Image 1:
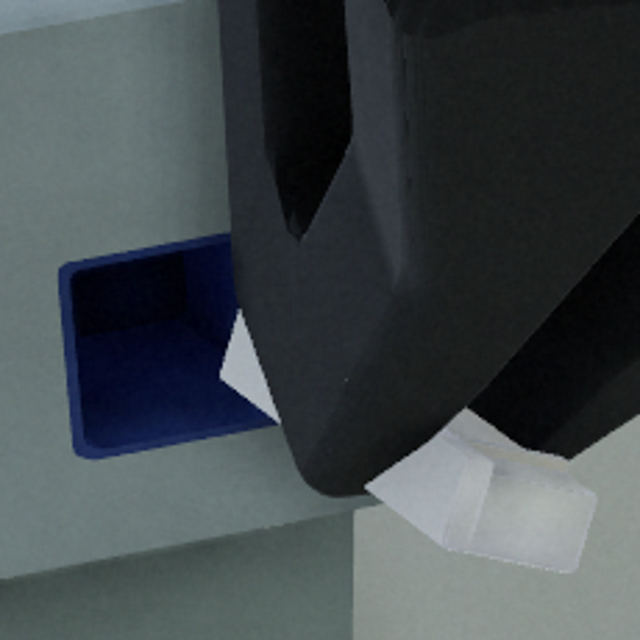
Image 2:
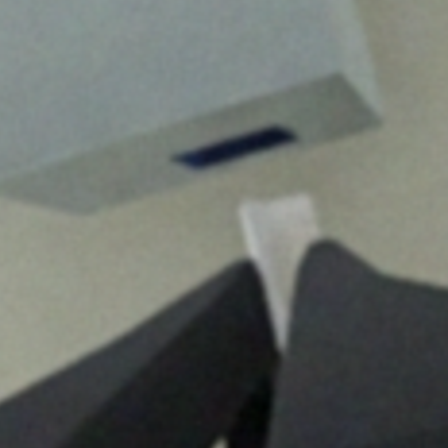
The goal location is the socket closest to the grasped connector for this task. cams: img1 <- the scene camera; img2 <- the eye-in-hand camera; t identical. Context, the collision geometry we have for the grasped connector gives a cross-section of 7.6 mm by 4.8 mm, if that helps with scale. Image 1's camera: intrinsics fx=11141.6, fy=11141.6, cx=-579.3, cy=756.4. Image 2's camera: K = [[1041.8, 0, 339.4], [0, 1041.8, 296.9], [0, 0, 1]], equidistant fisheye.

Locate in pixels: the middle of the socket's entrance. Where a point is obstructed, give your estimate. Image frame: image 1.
(192,340)
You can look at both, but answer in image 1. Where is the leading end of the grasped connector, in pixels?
(296,349)
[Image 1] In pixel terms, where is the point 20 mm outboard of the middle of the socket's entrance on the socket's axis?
(331,443)
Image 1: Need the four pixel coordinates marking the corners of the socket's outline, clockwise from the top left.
(68,271), (299,228), (313,408), (84,453)
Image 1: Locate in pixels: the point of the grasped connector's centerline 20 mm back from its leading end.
(441,456)
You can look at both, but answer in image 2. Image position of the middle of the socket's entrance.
(236,148)
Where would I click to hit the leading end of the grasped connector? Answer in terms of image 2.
(273,198)
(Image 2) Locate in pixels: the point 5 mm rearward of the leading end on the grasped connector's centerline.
(283,240)
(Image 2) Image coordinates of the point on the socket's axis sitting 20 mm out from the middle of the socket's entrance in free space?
(276,314)
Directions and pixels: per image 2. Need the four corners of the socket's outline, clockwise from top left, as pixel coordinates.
(173,157), (276,125), (297,140), (200,169)
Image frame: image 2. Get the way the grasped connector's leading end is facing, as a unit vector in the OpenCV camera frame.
[-0.24, -0.97, 0.07]
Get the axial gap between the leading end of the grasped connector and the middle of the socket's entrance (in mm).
7.1
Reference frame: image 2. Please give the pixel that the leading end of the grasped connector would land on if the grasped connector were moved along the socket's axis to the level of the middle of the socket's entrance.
(259,139)
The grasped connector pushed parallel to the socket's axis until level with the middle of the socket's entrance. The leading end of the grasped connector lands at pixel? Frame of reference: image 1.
(247,313)
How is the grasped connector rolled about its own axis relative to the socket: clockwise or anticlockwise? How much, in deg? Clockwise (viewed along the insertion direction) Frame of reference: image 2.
22 degrees clockwise
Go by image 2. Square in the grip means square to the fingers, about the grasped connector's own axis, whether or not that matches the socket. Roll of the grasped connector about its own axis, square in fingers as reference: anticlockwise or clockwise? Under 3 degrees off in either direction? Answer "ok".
Clockwise
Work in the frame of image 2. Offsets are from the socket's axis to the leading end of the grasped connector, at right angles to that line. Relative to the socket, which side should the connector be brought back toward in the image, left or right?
Left
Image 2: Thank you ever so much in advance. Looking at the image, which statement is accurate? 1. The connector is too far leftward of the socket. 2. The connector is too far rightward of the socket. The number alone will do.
2
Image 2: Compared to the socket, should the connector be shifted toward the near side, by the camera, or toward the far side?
Toward the far side, 1.6 mm.
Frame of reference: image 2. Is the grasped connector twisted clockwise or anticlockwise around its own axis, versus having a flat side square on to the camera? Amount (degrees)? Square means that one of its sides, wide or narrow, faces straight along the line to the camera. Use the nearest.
Hard to tell from this view: probably between 20 degrees clockwise and 8 degrees anticlockwise. I'd look again from closer, or from another side.
